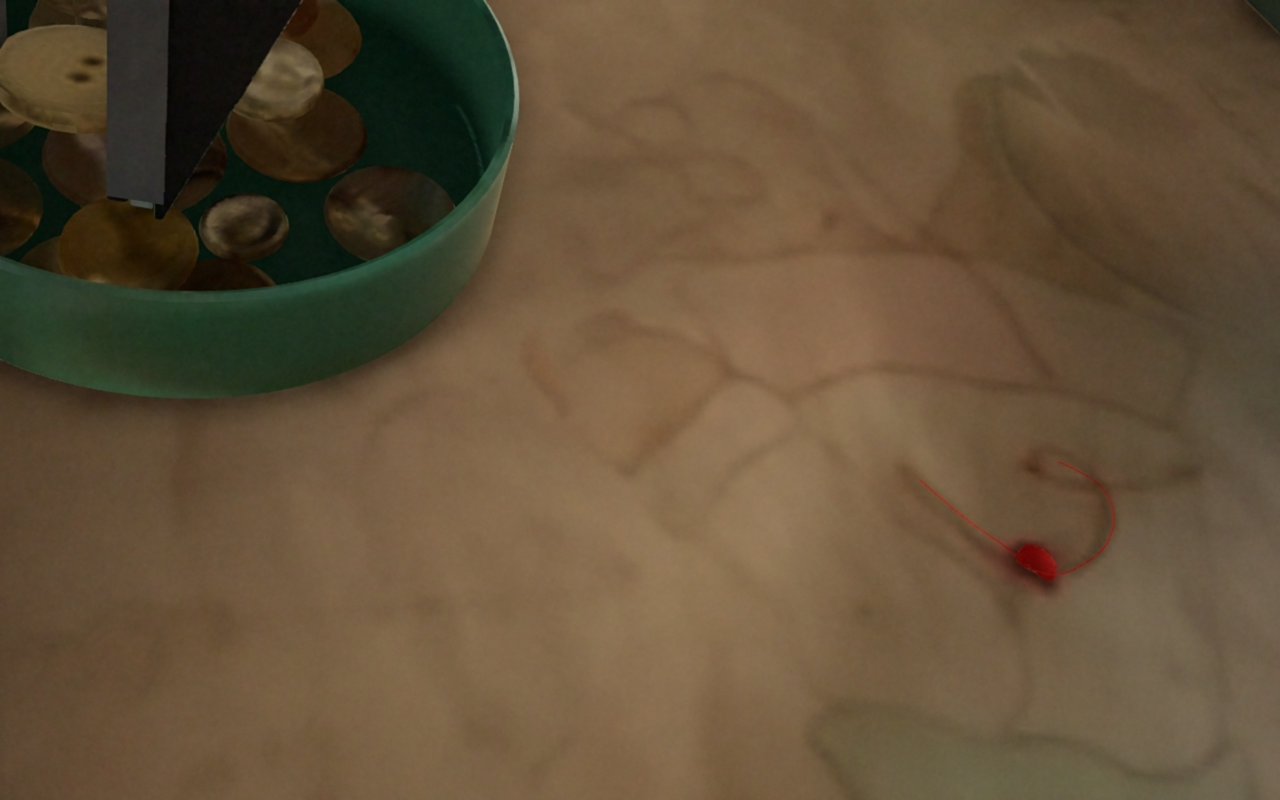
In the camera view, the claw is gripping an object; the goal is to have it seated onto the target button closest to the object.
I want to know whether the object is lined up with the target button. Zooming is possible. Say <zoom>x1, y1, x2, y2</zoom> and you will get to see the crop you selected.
<zoom>0, 0, 340, 340</zoom>
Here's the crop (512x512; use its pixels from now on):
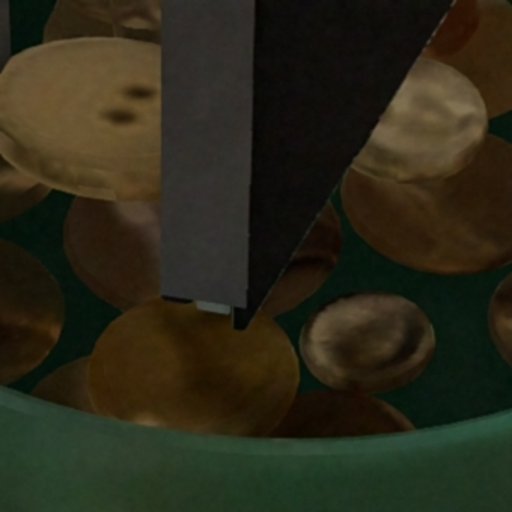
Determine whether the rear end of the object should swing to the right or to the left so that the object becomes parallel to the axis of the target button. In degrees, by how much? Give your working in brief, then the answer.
Bottom at (120, 139)
10 mm back along its center line: (111, 33)
If it were straight, that would be at (107, 41)
The difference has a component of 4.6 px to the right
At about 13.8 px/mm, that's 4.6 / 13.8 = 0.3 mm
Its rear end leans asin(0.3 / 10) = 2° that way, so its bottom points to the left
Final answer: left, 2 degrees
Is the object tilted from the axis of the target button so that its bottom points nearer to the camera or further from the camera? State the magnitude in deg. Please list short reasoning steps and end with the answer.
If it were straight, the object would be seen about 49° from end-on
It's seen about 54° from end-on
Its rear end leans 54 - 49 = 5° further from the camera, so its bottom points nearer to the camera
Final answer: nearer, 5 degrees
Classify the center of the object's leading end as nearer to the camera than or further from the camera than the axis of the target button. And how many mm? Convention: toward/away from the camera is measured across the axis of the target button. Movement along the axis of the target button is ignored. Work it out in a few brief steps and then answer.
Bottom at (120, 139), target button at (204, 223)
Gap along the axis ≈ 9.9 mm
Pushed straight on, it lands at (132, 228)
Its miss has a component of 3.2 px nearer to the camera
Scale that way ≈ 8.12 px/mm
Offset = 3.2 / 8.12 = 0.4 mm
Final answer: nearer, 0.4 mm
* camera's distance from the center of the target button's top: 18.7 cm
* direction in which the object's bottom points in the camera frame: [-0.23, 0.67, 0.71]
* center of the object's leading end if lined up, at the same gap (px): (196, 135)
